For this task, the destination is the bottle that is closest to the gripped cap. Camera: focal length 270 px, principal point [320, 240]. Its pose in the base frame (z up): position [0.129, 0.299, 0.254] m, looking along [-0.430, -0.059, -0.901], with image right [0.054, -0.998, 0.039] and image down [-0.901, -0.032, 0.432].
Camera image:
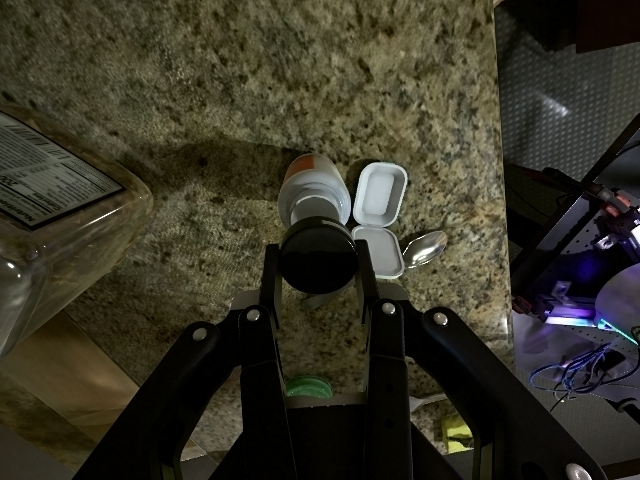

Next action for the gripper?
Shift the gripped cap 8.4 mm toward the viewer. Then guide it straight on.
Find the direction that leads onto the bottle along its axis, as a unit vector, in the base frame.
[0.00, 0.00, -1.00]
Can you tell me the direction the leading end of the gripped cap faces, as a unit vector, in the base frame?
[0.03, 0.00, -1.00]
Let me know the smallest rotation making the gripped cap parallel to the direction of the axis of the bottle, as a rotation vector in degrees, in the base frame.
[0, 2, 0]
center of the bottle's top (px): [315, 220]
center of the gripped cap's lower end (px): [317, 249]
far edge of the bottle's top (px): [316, 244]
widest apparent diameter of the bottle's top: 53 px
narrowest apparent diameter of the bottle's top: 48 px
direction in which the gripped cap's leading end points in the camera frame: [-0.04, -0.46, 0.89]
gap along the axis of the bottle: 21.8 mm
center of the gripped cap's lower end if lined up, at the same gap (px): [316, 235]
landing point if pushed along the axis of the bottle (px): [316, 233]
